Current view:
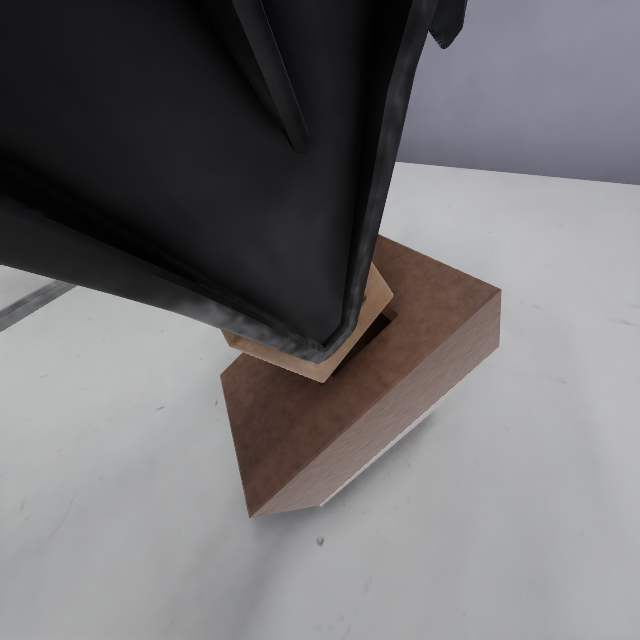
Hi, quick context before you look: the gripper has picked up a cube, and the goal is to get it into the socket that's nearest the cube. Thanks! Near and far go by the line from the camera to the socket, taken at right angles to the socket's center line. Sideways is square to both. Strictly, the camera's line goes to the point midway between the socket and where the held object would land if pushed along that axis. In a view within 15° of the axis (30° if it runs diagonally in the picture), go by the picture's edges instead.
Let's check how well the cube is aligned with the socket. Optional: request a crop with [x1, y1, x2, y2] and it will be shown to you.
[200, 200, 490, 490]
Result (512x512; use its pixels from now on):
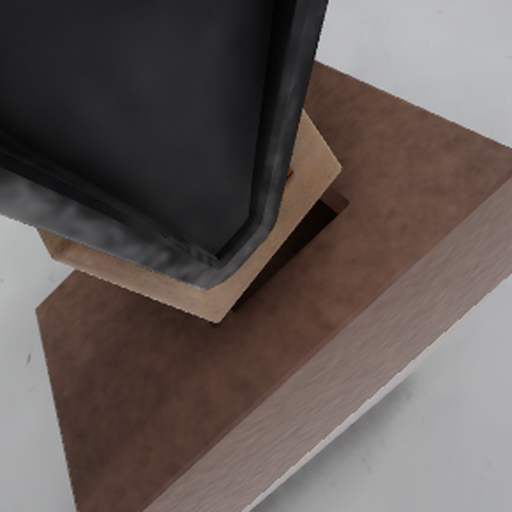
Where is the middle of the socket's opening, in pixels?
[235, 215]
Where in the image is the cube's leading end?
[223, 202]
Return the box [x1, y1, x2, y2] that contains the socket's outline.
[150, 125, 351, 331]
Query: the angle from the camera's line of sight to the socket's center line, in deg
42 degrees
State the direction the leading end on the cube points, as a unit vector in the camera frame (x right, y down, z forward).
[0.55, 0.41, 0.73]
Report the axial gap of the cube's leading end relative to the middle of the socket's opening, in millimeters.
9 mm
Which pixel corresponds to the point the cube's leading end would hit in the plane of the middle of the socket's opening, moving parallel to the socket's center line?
[246, 224]
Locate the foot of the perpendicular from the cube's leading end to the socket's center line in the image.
[211, 193]
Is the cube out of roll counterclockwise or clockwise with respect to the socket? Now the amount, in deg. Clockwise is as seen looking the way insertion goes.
counterclockwise, 7 degrees
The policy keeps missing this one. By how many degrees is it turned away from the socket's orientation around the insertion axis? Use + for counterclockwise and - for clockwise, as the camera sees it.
7°
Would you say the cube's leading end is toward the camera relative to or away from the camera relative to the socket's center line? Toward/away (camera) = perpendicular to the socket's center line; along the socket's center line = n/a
toward
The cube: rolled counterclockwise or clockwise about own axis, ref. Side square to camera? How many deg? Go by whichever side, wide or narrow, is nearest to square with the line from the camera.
0 degrees
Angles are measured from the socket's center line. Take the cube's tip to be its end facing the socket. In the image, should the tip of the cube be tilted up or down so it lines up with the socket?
down
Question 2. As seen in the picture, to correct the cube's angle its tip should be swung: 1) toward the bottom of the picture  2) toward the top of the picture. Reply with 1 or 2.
1
